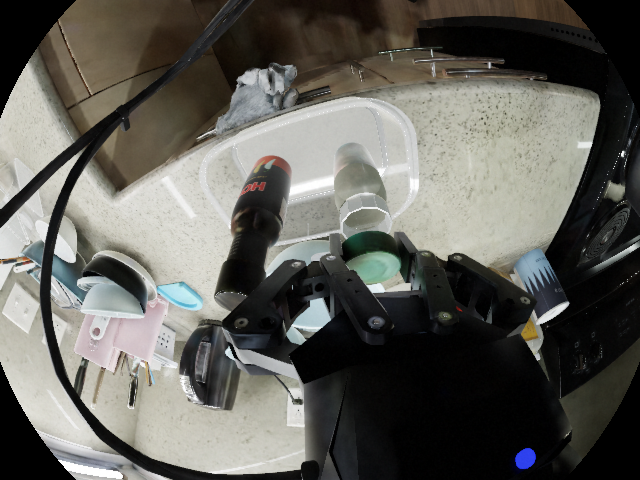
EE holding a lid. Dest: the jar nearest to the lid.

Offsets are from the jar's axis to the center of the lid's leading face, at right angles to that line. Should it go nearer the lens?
Yes

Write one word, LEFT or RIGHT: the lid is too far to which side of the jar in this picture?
LEFT
